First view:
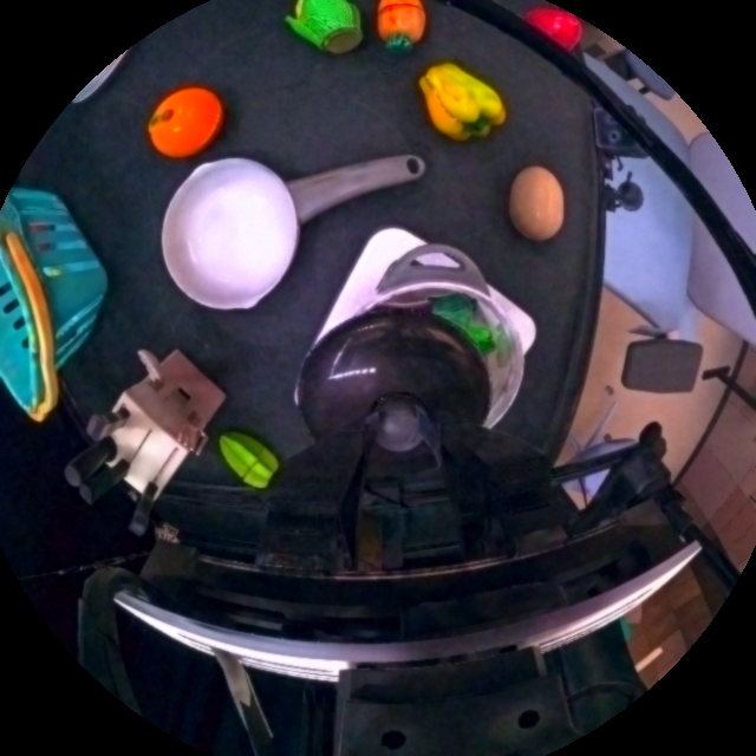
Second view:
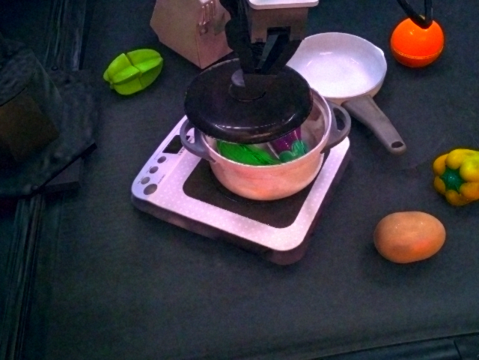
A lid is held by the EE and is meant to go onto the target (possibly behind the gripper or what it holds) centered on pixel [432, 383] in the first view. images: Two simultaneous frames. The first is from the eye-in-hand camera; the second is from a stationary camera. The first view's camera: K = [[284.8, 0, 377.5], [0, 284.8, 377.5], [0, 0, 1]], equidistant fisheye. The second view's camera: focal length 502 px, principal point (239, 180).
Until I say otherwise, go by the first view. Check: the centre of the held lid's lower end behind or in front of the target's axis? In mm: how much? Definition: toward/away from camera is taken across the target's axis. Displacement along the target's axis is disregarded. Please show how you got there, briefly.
The first view: leading end at (395, 404), target at (432, 383)
The second view: leading end at (248, 100), target at (264, 117)
Let g be the gap along the axis, d the offset away from the first view's camera, and s the offset to the right in the first view
s ≈ -23.2 mm
In the first view it looks 5.1 mm out along the axis: 0.55 g + 0.83 d + 0.11 s = 5.1
In the second view it looks 15.8 mm out along the axis: 0.73 g - 0.19 d - 0.65 s = 15.8
Solving: g = 2.9 mm, d = 7.3 mm
Final answer: Behind, 7.3 mm

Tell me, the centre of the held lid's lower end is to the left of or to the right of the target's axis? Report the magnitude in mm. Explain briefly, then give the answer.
Leading end at (395, 404), target at (432, 383)
Gap along the axis ≈ 2.7 mm
Pushed straight on, it lands at (395, 401)
Its miss has a component of 39.9 px to the left
Scale that way ≈ 1.72 px/mm
Offset = 39.9 / 1.72 = 23.2 mm
Final answer: Left, 23.2 mm
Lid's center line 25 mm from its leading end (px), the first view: (397, 431)
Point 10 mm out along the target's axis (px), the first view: (435, 392)
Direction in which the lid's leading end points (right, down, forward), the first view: [0.01, -0.48, 0.88]
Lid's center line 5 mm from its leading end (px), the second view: (247, 95)
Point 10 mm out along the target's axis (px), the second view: (263, 108)
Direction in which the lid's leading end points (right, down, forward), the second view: [0.05, 0.66, 0.75]
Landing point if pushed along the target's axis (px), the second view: (248, 102)

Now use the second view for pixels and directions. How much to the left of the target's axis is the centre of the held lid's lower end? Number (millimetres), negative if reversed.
13.0

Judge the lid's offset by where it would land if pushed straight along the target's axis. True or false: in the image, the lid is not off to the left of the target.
False
